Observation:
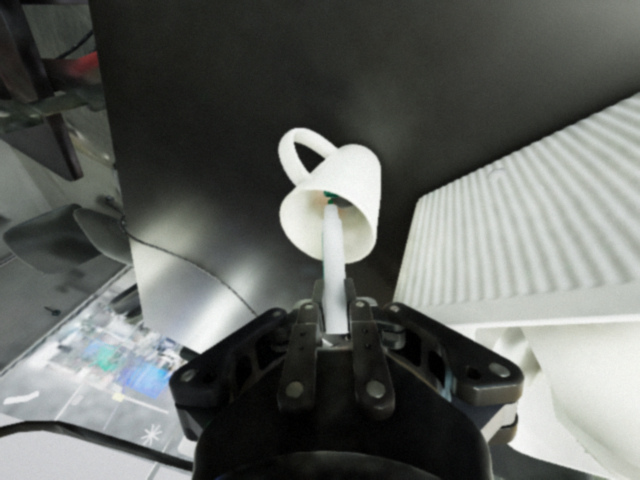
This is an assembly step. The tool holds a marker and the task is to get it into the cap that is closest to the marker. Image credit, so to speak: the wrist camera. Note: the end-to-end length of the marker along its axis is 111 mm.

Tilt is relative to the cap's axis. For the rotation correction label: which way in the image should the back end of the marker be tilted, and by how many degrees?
Left, 4°
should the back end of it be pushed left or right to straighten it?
left
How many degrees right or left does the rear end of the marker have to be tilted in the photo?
4° left.
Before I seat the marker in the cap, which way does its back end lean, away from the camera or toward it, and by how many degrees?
Toward the camera, by 15 degrees.
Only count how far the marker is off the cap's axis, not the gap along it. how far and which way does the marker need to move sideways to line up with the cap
1.8 mm right
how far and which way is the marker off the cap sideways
1.8 mm left
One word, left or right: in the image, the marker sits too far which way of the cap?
left
